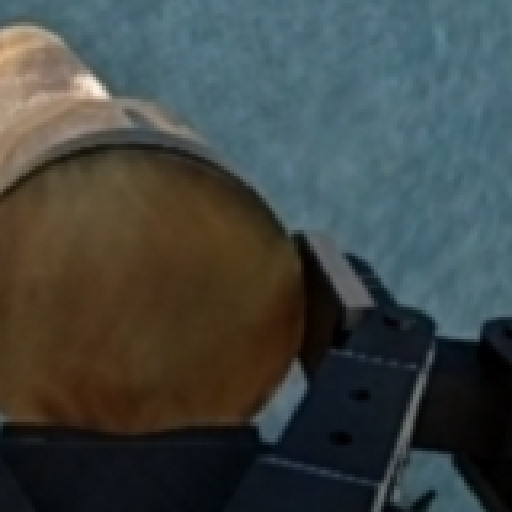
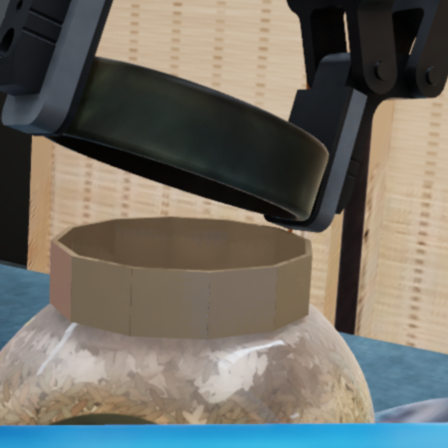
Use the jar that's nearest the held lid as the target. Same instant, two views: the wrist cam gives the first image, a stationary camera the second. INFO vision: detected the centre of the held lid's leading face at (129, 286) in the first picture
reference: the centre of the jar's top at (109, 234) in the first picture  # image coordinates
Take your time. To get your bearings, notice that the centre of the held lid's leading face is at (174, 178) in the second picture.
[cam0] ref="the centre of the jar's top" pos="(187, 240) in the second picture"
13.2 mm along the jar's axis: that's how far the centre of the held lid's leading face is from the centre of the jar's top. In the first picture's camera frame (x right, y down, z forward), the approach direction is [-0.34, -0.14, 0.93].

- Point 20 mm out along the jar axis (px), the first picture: (143, 258)
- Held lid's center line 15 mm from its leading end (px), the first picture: (129, 316)
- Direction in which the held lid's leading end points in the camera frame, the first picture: [0.01, -0.21, 0.98]
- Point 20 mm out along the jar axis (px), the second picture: (191, 154)
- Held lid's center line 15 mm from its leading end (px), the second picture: (195, 119)
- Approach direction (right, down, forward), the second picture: [-0.08, 0.98, 0.17]
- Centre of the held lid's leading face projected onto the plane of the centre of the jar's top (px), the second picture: (172, 233)
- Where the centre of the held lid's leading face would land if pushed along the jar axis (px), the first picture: (109, 268)
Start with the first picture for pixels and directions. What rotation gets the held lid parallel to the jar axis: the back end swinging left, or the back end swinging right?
Right
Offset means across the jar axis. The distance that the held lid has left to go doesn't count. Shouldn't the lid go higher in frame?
Yes
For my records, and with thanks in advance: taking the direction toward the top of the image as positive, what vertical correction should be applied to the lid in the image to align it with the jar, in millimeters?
+7.8 mm
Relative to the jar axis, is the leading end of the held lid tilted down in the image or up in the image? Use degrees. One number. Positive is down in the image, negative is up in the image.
-4
